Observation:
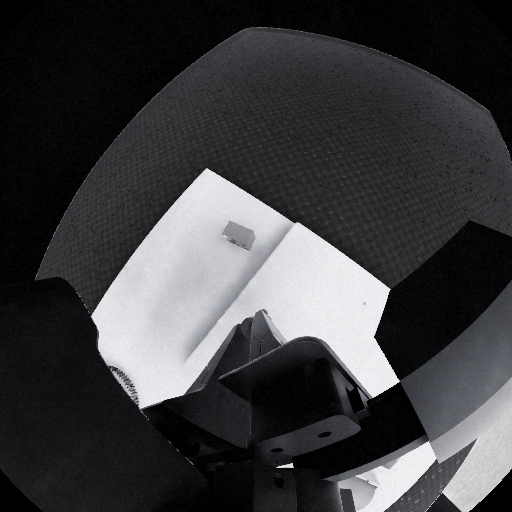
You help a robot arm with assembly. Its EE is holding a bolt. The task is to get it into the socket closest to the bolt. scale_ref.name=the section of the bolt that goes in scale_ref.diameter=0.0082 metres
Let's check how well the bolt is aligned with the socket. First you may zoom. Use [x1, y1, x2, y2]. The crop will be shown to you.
[200, 260, 300, 360]
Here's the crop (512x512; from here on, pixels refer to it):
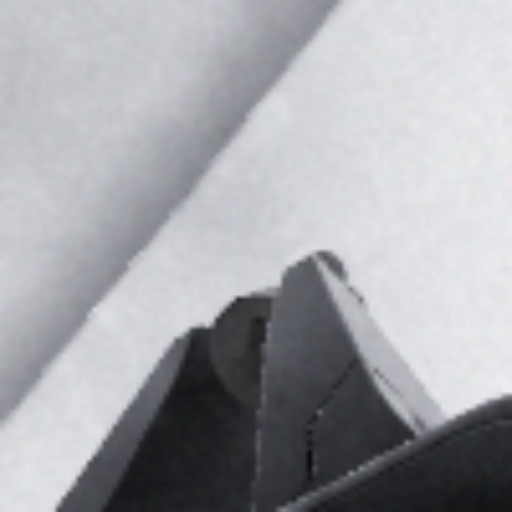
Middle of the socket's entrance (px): (315, 278)
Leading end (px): (339, 313)
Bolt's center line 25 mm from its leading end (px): (270, 346)
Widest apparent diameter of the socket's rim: 62 px
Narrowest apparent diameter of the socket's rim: 61 px
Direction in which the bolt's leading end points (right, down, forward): [0.35, 0.12, 0.93]
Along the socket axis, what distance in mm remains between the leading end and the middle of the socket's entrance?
Unclear from nearly end-on: roughly 7 to 25 mm. A look from the side would settle it.
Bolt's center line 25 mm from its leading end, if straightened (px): (325, 317)
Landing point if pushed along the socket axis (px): (346, 311)
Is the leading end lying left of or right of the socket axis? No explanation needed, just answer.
Right
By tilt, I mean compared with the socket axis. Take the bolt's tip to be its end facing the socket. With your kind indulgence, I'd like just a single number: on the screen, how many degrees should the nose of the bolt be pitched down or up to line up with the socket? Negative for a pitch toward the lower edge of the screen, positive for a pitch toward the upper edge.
-7.6°
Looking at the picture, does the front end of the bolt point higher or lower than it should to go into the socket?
higher
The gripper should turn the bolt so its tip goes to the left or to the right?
So the tip goes to the left.
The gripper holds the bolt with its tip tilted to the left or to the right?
The tip is tilted to the right.
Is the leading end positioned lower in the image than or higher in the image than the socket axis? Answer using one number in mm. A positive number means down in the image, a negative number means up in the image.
+4.8
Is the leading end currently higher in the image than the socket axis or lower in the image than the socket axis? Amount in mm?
Lower, 4.8 mm
